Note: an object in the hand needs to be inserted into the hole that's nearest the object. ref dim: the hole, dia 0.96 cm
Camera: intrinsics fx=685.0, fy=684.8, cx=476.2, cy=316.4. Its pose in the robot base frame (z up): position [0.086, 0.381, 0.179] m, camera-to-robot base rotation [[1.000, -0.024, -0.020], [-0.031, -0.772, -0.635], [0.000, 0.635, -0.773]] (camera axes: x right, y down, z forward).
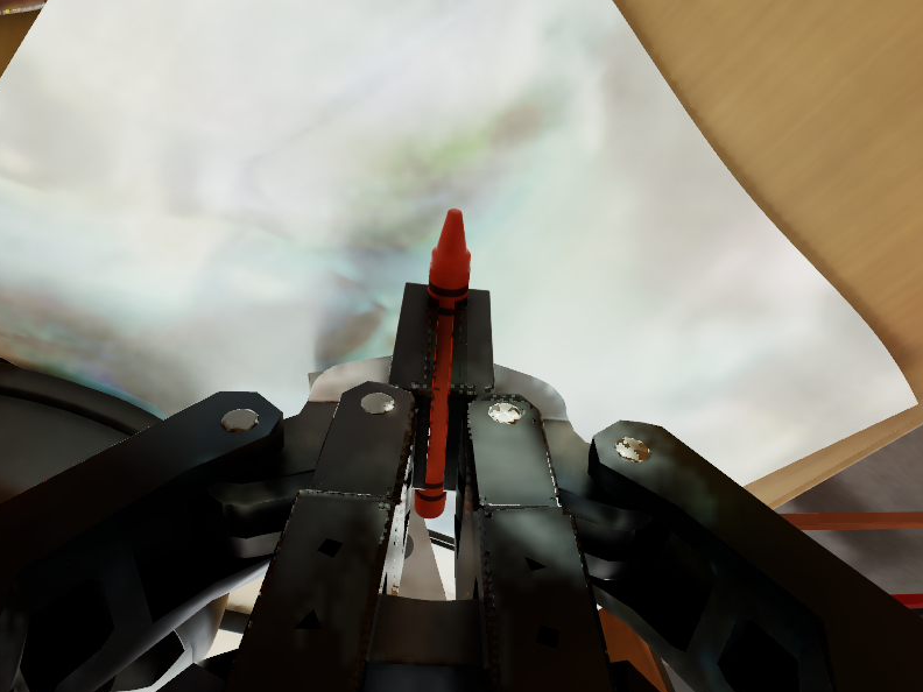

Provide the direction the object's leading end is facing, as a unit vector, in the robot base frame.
[-0.13, -0.99, 0.10]
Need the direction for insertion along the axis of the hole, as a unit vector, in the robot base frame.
[-0.13, -0.99, 0.00]
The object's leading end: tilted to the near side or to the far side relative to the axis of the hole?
near side
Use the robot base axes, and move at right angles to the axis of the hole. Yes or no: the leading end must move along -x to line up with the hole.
yes
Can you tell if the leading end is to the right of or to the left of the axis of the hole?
right
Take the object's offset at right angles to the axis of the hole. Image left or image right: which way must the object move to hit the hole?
Image left
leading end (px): x=429, y=507
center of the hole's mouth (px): x=395, y=545
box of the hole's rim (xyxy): [377, 530, 413, 561]
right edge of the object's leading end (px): x=444, y=508
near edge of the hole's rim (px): x=394, y=562
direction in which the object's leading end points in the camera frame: [-0.10, 0.83, 0.55]
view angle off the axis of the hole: 32 deg
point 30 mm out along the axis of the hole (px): x=398, y=476
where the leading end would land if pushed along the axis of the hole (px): x=425, y=547
